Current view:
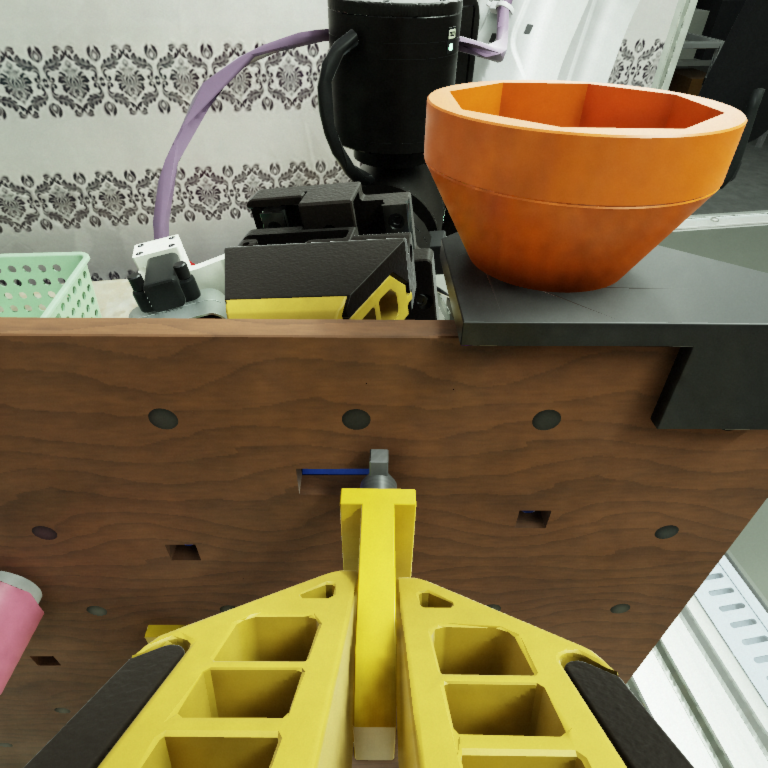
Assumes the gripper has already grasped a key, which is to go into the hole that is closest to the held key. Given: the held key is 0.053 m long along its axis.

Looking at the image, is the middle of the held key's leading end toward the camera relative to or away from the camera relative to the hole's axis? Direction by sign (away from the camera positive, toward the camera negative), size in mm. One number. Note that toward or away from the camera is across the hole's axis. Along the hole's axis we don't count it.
-5.4

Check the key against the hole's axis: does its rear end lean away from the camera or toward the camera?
Toward

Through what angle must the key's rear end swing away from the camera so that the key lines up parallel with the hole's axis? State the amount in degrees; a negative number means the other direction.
+3

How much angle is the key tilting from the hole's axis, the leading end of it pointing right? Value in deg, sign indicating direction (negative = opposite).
+1

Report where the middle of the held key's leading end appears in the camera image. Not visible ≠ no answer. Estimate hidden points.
(378, 474)

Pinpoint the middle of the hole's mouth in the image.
(336, 481)

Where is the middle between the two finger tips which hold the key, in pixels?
(376, 604)

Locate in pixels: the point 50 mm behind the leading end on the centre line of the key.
(374, 722)

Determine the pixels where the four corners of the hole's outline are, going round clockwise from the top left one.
(296, 469), (374, 469), (374, 493), (299, 493)

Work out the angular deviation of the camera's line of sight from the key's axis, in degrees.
46°

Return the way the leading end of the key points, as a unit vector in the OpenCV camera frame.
[0.00, -0.60, 0.80]

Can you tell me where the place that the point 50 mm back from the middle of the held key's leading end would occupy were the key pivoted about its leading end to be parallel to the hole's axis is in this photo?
(380, 729)

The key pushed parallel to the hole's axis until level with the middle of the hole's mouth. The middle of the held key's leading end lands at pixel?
(378, 467)
